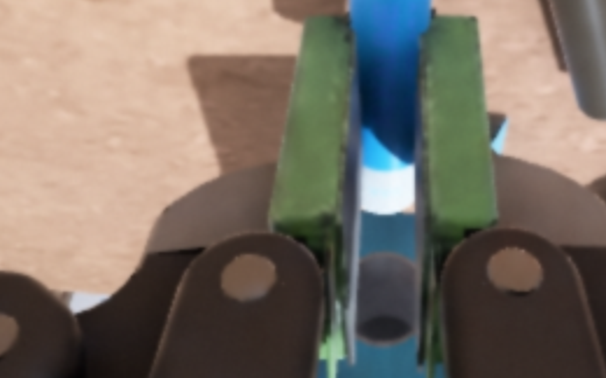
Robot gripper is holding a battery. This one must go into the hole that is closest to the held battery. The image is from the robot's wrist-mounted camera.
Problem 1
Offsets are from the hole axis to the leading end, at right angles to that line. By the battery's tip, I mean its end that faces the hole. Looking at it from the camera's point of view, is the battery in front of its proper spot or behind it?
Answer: behind
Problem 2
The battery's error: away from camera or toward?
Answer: Away from the camera.
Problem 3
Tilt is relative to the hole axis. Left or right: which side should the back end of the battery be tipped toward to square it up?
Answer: Left
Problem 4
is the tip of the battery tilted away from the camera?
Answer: no
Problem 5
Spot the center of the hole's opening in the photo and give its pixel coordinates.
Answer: (383, 297)
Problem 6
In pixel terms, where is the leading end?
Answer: (384, 190)
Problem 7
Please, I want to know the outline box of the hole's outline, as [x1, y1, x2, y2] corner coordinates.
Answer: [339, 256, 426, 341]
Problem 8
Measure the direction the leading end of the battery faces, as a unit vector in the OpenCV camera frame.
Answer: [-0.05, 0.82, 0.57]
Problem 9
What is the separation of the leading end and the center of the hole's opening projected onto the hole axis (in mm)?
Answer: 19 mm
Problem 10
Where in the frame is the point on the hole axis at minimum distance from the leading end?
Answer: (382, 245)
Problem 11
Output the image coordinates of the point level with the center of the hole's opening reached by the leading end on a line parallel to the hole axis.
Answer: (384, 245)
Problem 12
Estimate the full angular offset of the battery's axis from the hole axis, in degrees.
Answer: 14 degrees
